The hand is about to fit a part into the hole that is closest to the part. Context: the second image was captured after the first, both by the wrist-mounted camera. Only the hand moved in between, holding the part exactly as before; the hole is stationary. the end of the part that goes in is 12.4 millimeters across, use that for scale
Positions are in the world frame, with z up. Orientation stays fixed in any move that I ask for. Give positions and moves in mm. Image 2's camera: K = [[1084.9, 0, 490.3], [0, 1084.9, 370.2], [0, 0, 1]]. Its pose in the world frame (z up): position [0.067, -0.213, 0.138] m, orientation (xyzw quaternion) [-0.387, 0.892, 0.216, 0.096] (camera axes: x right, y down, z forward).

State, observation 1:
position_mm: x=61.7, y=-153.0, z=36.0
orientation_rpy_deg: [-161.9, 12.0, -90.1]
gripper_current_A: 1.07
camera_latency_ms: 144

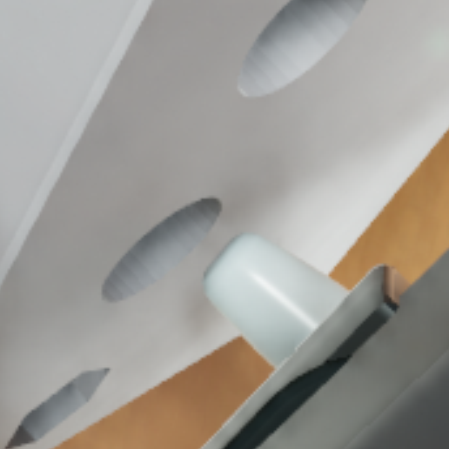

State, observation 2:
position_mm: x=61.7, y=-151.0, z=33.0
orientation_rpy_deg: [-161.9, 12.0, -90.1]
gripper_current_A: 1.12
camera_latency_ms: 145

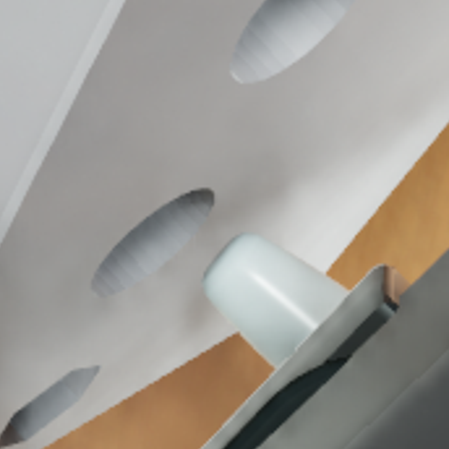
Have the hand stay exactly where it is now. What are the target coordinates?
x=61.7, y=-151.0, z=33.0

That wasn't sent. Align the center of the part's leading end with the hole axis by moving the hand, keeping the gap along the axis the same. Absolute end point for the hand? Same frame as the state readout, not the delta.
x=61.7, y=-149.7, z=37.9

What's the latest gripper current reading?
1.12 A
